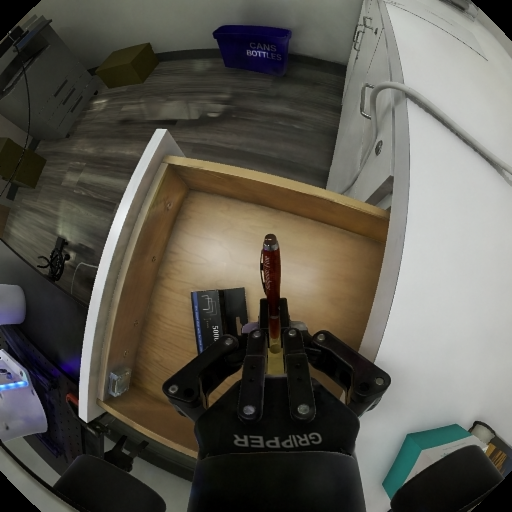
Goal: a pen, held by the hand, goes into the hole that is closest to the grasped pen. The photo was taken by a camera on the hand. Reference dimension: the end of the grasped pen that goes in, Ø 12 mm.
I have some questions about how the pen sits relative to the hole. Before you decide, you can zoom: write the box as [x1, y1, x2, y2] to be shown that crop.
[220, 280, 320, 380]
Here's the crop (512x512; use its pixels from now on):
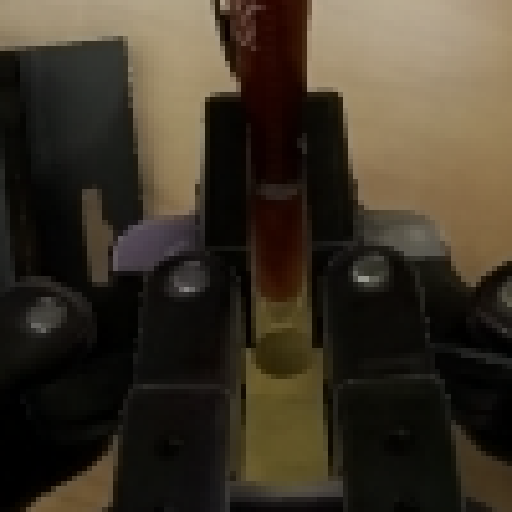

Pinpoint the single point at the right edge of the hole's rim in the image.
(317, 350)

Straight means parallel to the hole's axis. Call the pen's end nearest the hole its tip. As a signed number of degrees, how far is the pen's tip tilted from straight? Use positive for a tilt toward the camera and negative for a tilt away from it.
-14°

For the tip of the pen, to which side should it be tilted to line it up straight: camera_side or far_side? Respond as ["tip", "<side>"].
["tip", "camera_side"]

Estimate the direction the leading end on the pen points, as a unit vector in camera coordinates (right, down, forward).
[0.08, 0.77, 0.64]

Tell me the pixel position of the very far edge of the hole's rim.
(283, 328)

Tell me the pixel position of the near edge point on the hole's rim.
(286, 377)

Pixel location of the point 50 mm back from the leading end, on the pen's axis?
(276, 179)

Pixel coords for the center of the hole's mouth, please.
(284, 352)

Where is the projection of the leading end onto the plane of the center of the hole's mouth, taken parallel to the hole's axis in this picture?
(283, 345)

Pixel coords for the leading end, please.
(281, 318)
